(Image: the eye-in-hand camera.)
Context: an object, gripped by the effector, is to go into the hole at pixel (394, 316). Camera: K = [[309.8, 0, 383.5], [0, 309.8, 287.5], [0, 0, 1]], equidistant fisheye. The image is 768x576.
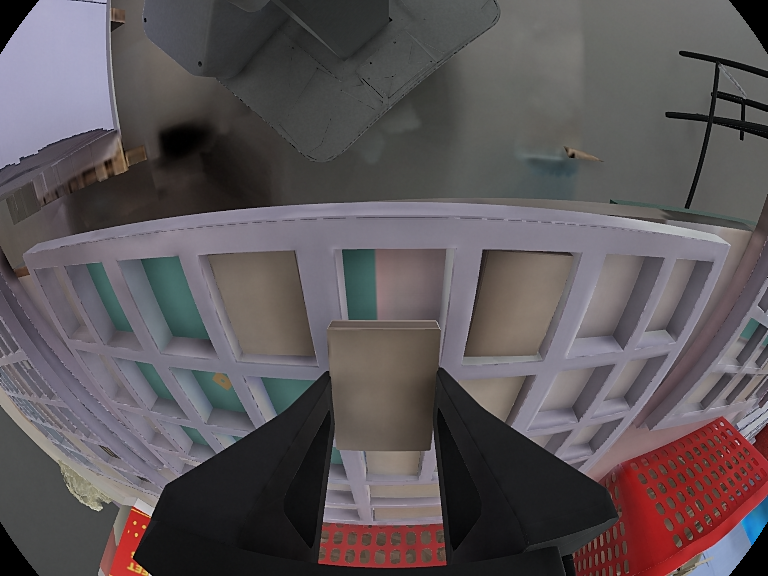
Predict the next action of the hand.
Tilt the object's rear end 20 degrees away from the camera, pivoting on its leading end. Shift the object 3.8 mm right and 21.2 mm toward the camera. Then push it straight in.
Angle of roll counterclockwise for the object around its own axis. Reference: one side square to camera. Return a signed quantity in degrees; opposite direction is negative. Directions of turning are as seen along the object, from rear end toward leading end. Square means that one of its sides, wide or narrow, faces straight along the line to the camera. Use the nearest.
1
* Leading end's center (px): (383, 384)
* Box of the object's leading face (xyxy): [331, 319, 436, 436]
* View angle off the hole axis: 38 degrees
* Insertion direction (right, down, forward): [0.02, -0.54, 0.84]
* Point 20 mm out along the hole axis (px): (394, 354)
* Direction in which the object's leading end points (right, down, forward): [0.01, -0.21, 0.98]
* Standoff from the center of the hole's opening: 15.1 mm
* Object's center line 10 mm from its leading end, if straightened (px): (383, 405)
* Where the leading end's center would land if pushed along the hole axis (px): (384, 356)
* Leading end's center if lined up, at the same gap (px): (394, 344)
